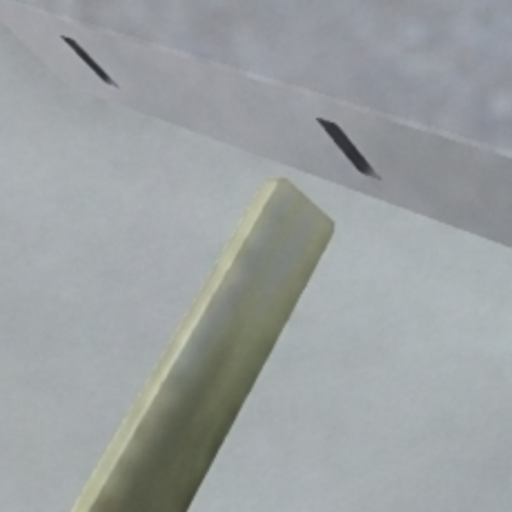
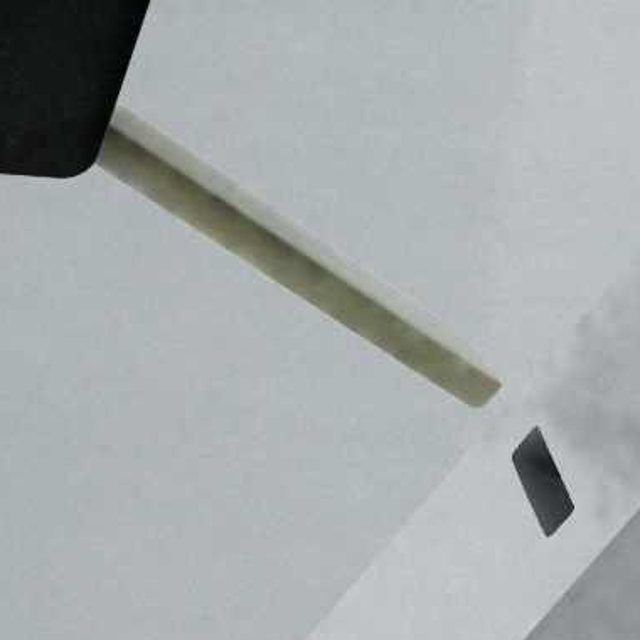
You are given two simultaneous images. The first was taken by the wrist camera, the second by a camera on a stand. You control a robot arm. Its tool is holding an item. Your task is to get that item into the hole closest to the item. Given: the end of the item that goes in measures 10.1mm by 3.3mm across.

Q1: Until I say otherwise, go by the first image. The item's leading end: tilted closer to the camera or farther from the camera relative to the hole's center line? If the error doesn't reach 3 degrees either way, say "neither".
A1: farther
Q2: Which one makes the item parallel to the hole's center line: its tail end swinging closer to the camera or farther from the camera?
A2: farther
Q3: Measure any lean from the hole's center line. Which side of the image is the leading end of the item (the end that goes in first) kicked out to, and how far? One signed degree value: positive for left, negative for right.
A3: 7°
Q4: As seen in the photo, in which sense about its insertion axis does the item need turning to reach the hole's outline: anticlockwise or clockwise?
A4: clockwise
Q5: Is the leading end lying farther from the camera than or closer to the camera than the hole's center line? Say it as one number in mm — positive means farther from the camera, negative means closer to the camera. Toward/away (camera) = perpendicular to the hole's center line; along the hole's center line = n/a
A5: -6.6
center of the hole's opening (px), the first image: (348, 148)
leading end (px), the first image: (302, 200)
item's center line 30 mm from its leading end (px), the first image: (166, 444)
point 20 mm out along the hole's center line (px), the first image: (246, 288)
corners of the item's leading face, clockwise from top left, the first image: (264, 174), (282, 173), (339, 226), (321, 226)
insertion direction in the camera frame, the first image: [0.56, -0.79, 0.24]
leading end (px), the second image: (469, 372)
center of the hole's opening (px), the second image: (541, 482)
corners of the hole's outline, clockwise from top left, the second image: (537, 423), (575, 509), (546, 541), (508, 456)
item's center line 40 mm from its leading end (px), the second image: (145, 159)
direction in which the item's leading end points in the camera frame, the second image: [0.64, 0.42, 0.64]
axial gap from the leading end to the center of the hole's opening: 9.8 mm
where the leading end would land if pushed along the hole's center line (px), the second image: (556, 406)
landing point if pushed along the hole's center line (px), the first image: (353, 131)
